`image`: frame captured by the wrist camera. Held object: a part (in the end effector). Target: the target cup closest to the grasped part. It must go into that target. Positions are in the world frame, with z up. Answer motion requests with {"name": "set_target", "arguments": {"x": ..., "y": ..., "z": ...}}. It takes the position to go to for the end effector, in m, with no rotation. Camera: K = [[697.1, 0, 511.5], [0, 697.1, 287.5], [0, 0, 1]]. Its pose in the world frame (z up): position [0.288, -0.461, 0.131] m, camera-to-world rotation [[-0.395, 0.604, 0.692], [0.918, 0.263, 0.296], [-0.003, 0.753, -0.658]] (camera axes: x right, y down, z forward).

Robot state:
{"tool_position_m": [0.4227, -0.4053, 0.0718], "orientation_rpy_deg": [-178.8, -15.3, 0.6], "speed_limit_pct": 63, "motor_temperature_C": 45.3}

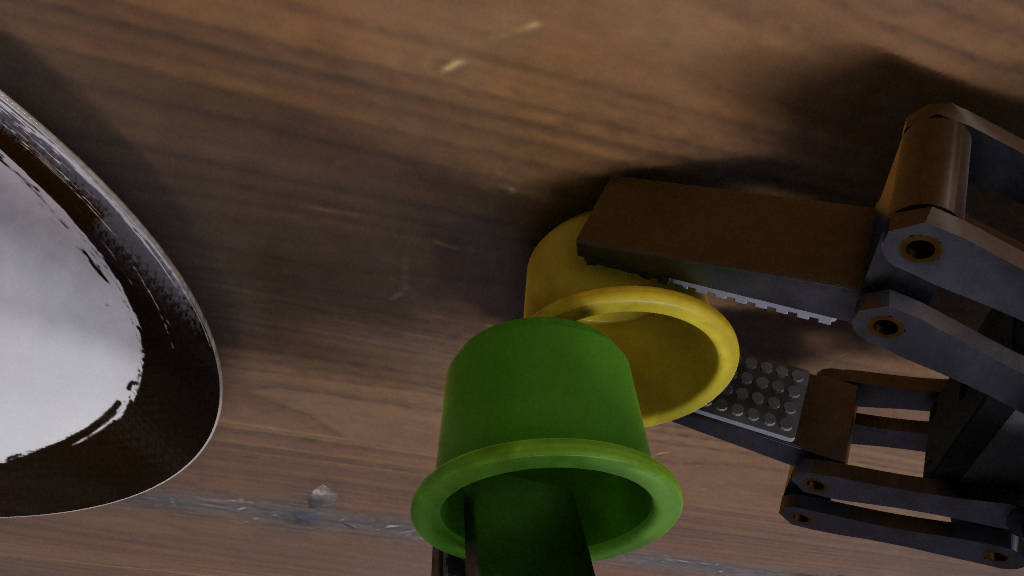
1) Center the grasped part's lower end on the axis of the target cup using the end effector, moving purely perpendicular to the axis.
{"name": "set_target", "arguments": {"x": 0.4248, "y": -0.3826, "z": 0.0718}}
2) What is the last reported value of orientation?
[-178.8, -15.3, 0.6]
